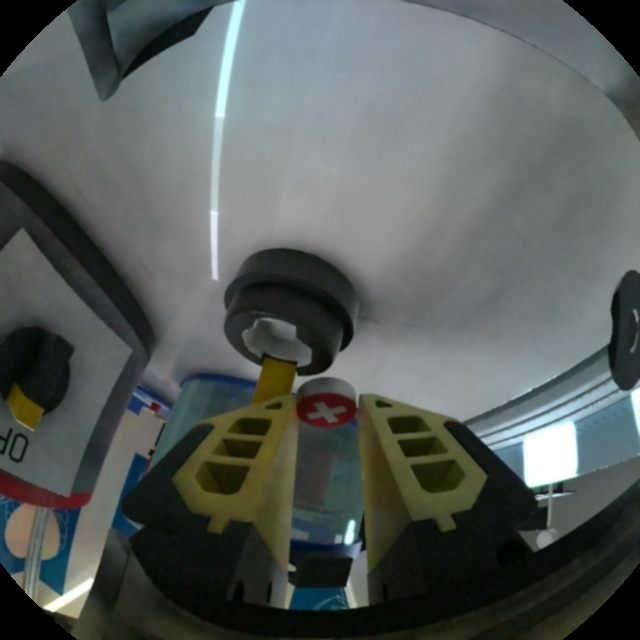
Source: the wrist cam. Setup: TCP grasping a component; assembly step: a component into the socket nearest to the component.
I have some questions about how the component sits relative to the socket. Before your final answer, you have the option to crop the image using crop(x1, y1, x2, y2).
crop(180, 220, 470, 510)
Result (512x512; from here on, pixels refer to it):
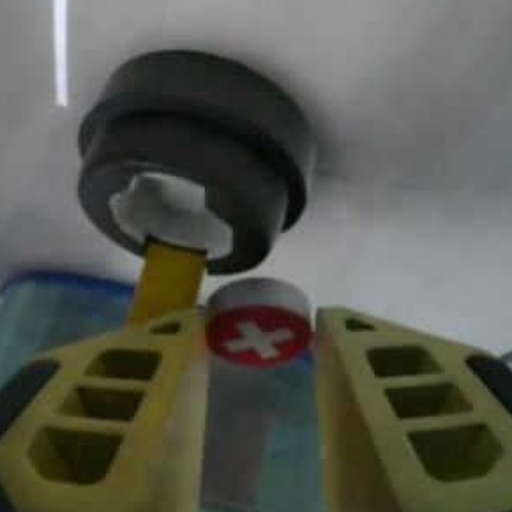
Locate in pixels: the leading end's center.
[258, 308]
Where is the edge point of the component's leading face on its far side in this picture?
[248, 336]
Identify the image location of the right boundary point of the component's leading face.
[307, 315]
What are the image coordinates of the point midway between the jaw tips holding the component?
[258, 324]
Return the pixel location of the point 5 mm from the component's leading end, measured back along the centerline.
[258, 328]
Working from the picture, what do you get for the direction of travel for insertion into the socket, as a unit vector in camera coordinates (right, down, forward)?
[0.22, -0.78, 0.59]
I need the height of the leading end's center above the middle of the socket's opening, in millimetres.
8.1 mm
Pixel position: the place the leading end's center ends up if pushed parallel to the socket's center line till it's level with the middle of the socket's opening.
[265, 275]
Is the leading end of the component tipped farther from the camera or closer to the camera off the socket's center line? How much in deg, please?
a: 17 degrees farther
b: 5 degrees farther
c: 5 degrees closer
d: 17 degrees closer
a
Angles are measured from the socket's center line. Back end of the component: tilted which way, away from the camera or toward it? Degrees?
Toward the camera, 17°
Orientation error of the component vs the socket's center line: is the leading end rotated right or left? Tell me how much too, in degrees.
left, 9 degrees
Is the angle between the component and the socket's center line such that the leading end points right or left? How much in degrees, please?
left, 9 degrees
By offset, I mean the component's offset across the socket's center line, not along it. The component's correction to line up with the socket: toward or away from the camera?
Toward
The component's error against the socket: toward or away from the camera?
Away
